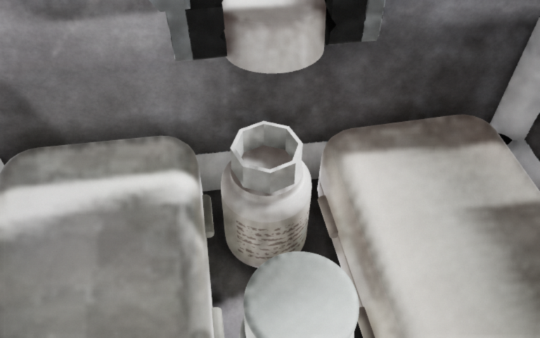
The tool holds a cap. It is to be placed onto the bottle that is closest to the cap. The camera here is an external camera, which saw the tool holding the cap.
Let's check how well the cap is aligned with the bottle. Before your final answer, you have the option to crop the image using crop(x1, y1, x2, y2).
crop(140, 0, 430, 290)
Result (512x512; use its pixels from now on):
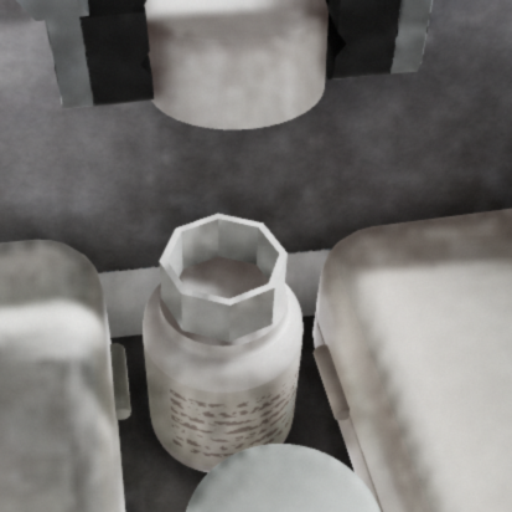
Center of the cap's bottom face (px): x=236, y=86
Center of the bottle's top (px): x=223, y=257
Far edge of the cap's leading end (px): x=236, y=48
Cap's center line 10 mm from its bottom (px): x=235, y=29
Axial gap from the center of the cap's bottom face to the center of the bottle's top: 33.0 mm
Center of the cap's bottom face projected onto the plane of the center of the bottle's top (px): x=233, y=229
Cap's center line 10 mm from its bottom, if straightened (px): x=237, y=33
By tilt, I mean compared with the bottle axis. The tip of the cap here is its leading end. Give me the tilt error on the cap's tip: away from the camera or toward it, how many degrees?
Toward the camera, 8°
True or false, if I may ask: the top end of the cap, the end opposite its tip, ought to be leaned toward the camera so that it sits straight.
True
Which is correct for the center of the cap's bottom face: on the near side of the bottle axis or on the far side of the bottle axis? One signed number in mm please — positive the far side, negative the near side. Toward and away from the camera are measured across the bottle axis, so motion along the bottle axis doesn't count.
7.6
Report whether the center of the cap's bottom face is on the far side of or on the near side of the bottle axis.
Far side
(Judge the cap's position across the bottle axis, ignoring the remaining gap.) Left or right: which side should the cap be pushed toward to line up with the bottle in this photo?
left
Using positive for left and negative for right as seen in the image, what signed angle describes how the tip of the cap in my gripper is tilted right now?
-2°
